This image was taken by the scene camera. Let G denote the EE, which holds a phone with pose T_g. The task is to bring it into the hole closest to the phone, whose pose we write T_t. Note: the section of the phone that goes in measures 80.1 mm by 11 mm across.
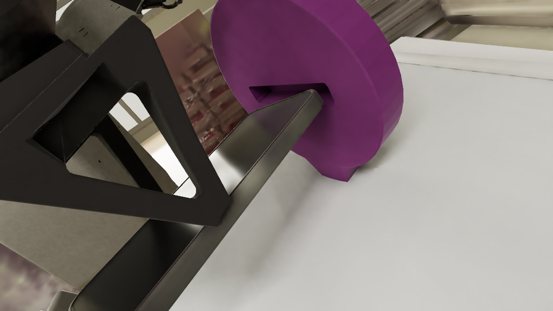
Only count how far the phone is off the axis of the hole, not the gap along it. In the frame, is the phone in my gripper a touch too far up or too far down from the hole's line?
down

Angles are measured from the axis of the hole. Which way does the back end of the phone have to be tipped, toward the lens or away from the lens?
Away from the lens

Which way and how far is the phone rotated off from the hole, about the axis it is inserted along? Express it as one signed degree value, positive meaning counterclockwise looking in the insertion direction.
+10°

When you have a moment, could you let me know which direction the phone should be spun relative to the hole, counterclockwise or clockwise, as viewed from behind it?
Clockwise
